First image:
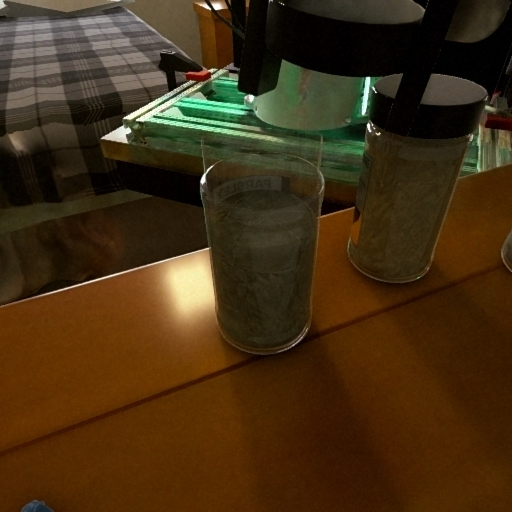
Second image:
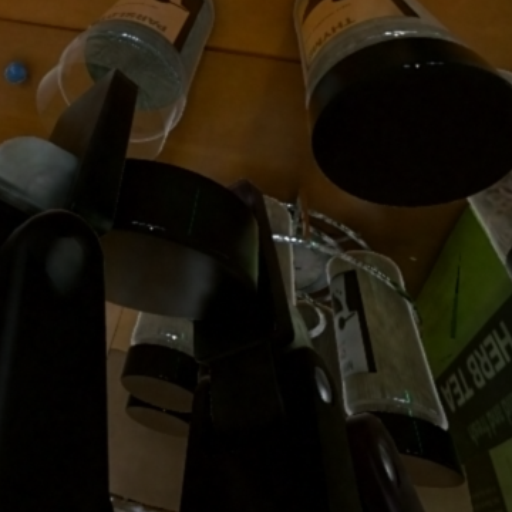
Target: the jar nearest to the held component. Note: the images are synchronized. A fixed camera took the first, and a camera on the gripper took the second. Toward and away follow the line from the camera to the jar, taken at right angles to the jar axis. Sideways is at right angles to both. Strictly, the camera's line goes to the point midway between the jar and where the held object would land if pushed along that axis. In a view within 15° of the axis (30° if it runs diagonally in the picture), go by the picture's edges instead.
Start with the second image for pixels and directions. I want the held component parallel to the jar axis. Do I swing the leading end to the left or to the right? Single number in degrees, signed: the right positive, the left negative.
+5
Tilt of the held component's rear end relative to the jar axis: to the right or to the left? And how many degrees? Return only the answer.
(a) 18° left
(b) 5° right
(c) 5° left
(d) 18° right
b
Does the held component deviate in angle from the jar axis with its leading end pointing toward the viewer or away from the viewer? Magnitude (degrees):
6° toward
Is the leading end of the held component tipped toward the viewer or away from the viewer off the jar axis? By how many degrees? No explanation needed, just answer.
6° toward
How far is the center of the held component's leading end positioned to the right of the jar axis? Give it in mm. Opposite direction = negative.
+24
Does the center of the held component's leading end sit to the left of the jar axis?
No
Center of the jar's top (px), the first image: (262, 176)
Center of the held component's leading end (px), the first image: (337, 48)
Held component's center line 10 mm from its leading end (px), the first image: (345, 10)
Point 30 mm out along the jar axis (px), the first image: (261, 87)
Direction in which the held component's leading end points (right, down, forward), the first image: [-0.08, 0.70, 0.71]
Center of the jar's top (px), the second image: (117, 93)
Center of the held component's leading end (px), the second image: (156, 218)
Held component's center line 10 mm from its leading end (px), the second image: (145, 266)
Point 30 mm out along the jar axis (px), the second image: (73, 161)
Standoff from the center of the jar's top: 39 mm
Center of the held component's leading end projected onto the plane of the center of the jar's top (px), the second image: (190, 112)
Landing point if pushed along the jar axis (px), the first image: (326, 165)
